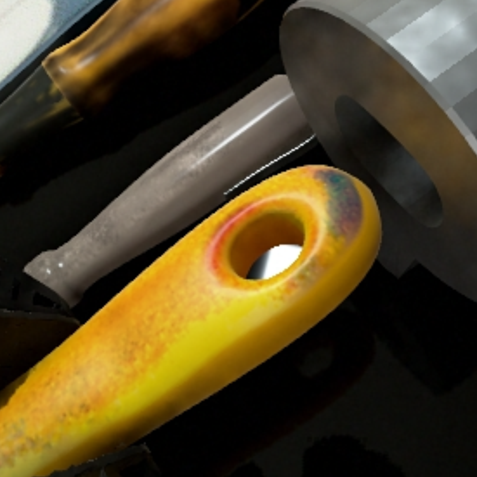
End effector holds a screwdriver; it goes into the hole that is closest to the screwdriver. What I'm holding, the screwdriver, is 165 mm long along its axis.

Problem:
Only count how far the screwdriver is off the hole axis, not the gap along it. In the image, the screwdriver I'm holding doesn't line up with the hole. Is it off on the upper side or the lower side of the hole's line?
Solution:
lower
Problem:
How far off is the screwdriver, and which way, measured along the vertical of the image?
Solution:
1.7 mm toward the bottom
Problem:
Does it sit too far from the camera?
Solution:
Yes.
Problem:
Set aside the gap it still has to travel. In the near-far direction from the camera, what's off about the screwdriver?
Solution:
It's too far from the camera.
